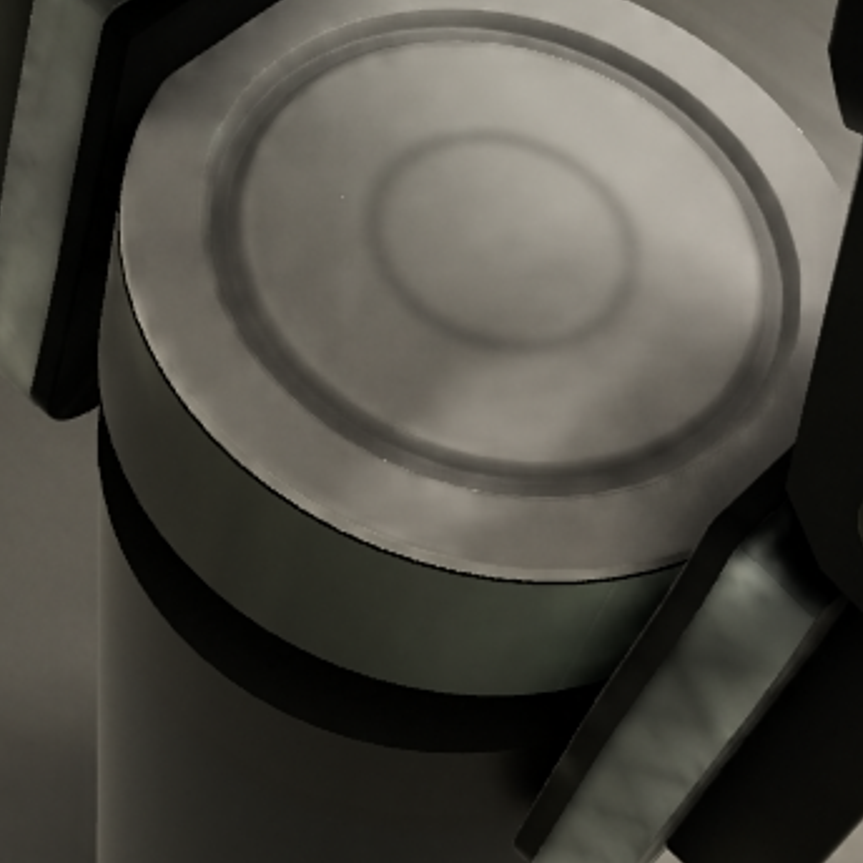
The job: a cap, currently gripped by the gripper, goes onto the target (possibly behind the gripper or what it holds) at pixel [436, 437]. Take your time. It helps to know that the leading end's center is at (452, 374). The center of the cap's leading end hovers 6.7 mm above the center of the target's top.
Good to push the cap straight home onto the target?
Not yet. Tilt the cap's top 4 degrees to the left and 3 degrees toward the viewer, pivoting on its leading end. Then push it straight on.
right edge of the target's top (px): (770, 520)
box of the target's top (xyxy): [102, 172, 766, 749]
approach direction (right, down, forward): [-0.09, 0.55, 0.83]
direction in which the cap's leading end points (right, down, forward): [-0.17, 0.57, 0.80]
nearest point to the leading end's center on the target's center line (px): (451, 376)
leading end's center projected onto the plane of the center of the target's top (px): (437, 434)
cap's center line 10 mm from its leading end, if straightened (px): (477, 273)
